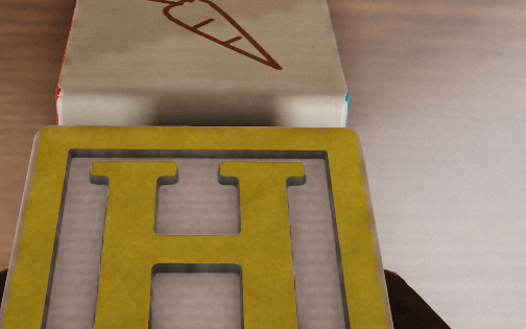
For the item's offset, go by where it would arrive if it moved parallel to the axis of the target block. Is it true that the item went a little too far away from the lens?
No
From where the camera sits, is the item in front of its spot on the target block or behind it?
in front
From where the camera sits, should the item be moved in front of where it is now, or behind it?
behind
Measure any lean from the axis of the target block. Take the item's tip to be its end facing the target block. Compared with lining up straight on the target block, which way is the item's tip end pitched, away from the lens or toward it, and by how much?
Toward the lens, 9°
